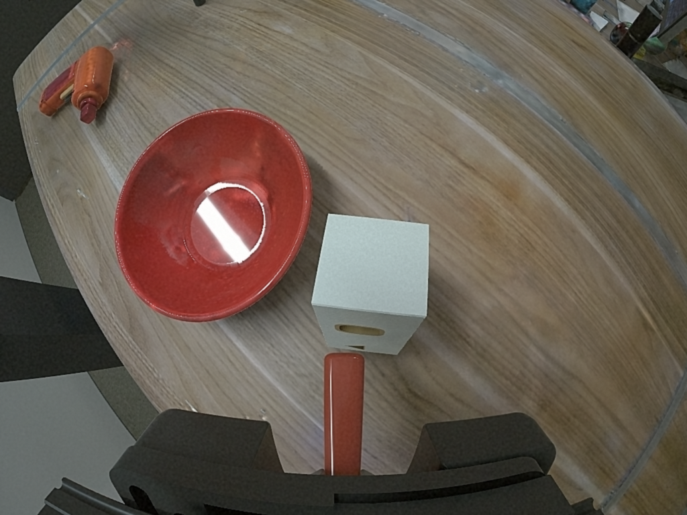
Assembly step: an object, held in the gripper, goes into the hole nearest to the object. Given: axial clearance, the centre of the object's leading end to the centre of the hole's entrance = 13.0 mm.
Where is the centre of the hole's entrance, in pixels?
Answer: (359, 330)
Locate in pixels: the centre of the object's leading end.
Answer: (344, 353)
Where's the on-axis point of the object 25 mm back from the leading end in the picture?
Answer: (343, 402)
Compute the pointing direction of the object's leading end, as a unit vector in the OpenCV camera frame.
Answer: [0.02, -0.87, 0.49]
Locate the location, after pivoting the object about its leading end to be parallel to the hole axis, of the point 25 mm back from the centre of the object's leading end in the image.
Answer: (337, 402)
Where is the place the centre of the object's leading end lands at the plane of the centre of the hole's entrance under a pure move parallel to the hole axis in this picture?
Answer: (348, 328)
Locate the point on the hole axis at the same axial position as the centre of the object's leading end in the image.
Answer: (356, 355)
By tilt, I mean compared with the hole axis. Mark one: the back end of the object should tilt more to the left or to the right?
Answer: left
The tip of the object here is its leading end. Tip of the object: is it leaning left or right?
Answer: Left.
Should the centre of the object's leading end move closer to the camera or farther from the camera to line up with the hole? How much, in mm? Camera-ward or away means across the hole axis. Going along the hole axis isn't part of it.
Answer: 0.6 mm farther
